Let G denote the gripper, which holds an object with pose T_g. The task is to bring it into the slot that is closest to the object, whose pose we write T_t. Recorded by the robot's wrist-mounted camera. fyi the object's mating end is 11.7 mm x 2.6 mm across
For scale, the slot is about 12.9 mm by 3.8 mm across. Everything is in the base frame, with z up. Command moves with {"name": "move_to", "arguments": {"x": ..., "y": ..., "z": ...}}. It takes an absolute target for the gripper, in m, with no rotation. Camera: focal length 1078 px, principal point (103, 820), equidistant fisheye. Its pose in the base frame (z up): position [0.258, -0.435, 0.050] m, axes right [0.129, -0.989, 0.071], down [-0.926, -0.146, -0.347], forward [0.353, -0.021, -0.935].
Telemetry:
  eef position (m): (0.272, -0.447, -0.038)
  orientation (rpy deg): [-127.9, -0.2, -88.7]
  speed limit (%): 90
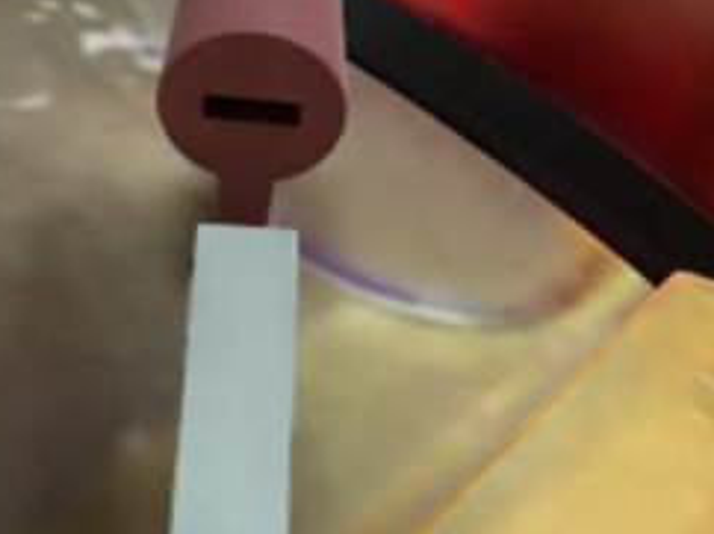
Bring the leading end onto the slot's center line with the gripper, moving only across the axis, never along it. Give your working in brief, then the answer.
Now at (0.272, -0.447, -0.038)
Move by (0.000, 0.001, 0.002)
x: 0.272 + 0.000 = 0.272
y: -0.447 + 0.001 = -0.446
z: -0.038 + 0.002 = -0.036
Answer: {"name": "move_to", "arguments": {"x": 0.272, "y": -0.446, "z": -0.036}}
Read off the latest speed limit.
90%
